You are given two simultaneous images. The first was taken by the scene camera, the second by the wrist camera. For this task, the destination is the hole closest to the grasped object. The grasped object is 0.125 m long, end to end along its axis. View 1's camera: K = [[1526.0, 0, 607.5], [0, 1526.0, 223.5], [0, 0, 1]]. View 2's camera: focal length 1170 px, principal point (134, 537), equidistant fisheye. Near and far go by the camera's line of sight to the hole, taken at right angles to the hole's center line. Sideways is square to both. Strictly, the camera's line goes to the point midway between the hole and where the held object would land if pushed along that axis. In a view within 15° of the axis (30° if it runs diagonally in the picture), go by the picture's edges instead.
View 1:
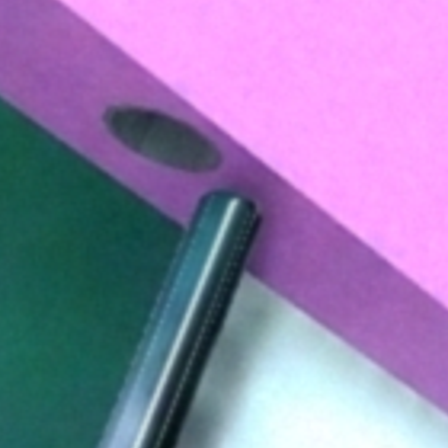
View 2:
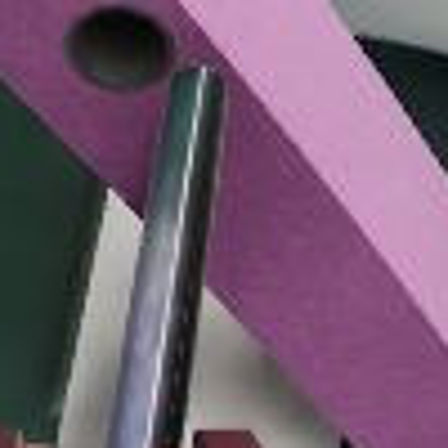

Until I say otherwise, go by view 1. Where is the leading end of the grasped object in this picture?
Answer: (236, 197)
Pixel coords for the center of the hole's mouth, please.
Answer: (162, 139)
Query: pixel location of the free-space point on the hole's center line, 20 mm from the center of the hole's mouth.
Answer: (67, 349)
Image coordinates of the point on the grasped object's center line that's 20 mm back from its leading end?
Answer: (147, 421)
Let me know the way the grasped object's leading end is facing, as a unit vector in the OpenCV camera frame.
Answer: [0.29, -0.91, 0.29]
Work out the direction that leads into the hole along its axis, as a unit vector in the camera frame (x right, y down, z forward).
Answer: [0.25, -0.86, 0.44]
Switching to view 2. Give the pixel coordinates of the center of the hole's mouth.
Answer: (120, 49)
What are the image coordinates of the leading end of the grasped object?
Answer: (199, 79)
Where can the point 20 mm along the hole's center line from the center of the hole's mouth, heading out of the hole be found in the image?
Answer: (90, 189)
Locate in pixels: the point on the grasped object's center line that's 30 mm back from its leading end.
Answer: (157, 356)
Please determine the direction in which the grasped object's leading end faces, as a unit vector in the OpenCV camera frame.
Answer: [0.14, -0.92, 0.35]
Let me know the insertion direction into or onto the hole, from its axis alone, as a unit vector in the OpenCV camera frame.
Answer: [0.11, -0.86, 0.50]
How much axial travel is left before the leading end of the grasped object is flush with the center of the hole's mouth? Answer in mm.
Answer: 3.2 mm
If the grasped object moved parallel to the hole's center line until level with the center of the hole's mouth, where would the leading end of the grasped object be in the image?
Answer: (202, 59)
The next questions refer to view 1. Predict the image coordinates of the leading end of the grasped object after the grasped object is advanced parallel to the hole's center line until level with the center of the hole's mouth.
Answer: (249, 165)
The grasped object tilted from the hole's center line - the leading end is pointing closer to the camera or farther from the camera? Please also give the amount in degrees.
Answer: Closer, 9°
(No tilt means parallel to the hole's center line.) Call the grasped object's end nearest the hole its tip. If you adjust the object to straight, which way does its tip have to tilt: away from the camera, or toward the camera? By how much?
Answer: Away from the camera, 9 degrees
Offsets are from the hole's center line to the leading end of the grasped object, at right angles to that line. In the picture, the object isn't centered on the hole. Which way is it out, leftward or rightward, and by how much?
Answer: Rightward, 7.5 mm
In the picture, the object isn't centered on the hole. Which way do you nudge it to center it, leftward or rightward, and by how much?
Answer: Leftward, 7.5 mm
